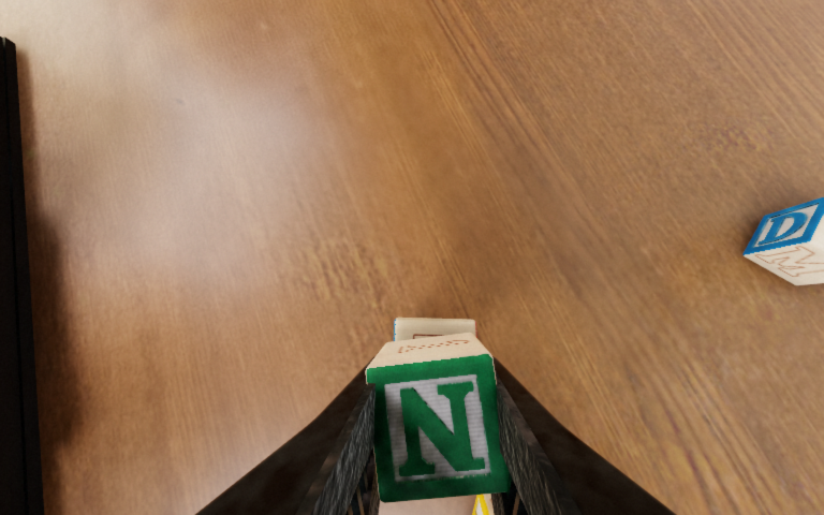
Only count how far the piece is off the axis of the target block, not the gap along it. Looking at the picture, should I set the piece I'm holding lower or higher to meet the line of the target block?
higher
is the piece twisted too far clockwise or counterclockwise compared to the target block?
counterclockwise
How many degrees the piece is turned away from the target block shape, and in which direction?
8° counterclockwise
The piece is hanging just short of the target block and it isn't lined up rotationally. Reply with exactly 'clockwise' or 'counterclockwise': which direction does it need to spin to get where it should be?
clockwise
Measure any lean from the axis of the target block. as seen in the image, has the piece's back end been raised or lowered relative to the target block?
it's been lowered.
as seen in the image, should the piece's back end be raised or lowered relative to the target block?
it should be raised.
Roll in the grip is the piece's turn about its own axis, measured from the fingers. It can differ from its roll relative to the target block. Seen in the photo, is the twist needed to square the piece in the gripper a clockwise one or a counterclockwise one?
It's a clockwise twist.
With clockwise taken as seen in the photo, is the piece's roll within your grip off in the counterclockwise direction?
Yes
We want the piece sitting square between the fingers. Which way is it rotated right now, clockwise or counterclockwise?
Right now it's rotated counterclockwise, by 7°.
